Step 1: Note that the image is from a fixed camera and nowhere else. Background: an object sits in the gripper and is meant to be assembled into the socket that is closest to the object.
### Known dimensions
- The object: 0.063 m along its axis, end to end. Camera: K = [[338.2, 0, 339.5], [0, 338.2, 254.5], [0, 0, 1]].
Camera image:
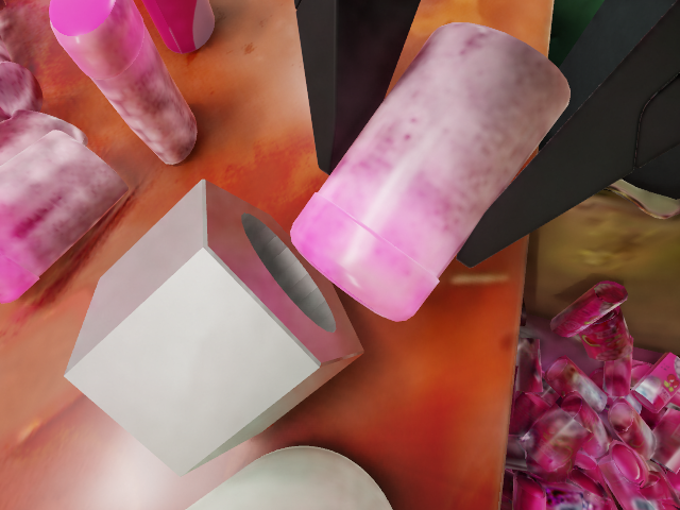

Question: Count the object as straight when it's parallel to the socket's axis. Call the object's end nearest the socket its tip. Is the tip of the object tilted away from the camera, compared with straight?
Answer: No
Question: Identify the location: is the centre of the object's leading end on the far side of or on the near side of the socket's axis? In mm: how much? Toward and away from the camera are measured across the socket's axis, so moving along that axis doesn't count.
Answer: Near side, 5 mm
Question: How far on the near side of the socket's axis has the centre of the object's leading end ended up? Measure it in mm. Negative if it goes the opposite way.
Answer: 5
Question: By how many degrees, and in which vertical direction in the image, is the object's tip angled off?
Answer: 13.8° down
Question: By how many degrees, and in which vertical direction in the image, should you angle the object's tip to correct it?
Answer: 13.8° up
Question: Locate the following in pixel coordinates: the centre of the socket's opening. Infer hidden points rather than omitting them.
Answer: (289, 269)
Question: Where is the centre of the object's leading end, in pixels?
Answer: (339, 282)
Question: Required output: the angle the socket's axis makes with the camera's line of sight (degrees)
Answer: 73.2°
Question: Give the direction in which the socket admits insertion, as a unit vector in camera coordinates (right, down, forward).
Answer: [-0.76, 0.64, 0.15]
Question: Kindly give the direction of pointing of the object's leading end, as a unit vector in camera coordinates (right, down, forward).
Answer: [-0.59, 0.81, 0.07]
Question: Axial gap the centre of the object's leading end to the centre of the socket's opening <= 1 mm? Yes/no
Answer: No
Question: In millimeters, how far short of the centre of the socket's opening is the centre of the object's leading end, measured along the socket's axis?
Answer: 9 mm
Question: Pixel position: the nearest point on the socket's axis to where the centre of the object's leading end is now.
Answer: (314, 247)
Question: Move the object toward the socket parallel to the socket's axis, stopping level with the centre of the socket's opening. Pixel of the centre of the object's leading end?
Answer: (311, 305)
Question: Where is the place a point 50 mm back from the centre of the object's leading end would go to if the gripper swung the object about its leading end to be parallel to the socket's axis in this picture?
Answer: (507, 143)
